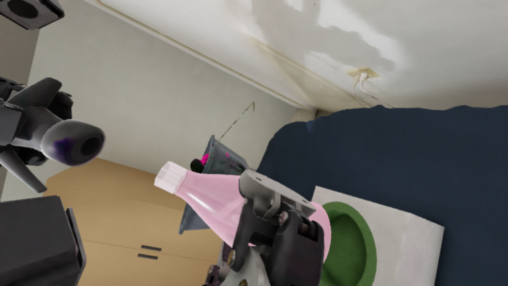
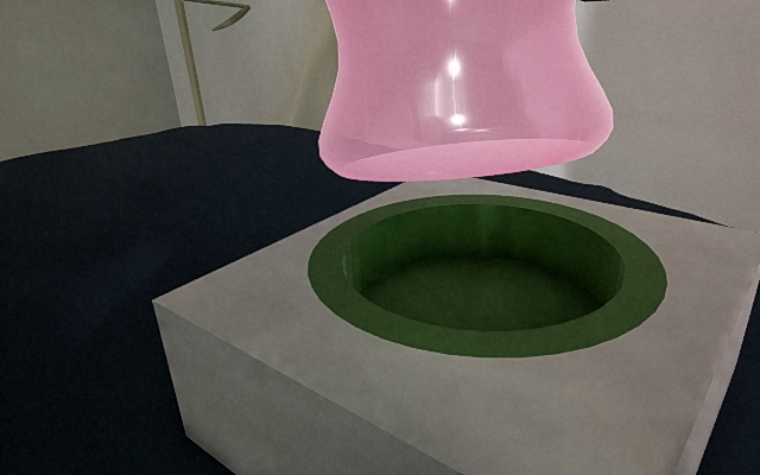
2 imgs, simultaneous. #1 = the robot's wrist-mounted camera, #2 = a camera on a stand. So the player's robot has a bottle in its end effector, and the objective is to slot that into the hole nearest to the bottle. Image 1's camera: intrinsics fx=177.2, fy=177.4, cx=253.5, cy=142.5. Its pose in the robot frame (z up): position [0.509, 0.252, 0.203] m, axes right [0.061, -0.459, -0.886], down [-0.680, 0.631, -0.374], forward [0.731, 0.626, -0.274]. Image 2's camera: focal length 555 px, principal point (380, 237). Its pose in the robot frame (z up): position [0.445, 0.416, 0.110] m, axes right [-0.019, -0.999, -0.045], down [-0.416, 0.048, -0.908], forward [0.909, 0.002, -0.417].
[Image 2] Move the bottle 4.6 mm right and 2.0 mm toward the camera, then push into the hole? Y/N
No. Swing the bottle's back end 5° right and 9° toward the camera, pivoting on its leading end. Then make that move, and push it straight in.
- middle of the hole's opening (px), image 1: (333, 246)
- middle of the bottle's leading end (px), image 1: (309, 238)
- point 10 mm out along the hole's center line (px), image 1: (325, 243)
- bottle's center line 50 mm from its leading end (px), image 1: (264, 218)
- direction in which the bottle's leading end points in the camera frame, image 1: [0.89, 0.44, 0.11]
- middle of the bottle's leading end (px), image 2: (461, 156)
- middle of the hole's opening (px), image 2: (478, 253)
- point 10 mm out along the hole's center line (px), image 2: (479, 217)
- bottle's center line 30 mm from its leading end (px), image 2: (452, 27)
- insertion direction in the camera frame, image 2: [0.04, 0.91, 0.42]
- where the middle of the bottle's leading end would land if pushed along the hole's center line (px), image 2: (460, 249)
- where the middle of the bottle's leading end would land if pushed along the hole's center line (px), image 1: (329, 244)
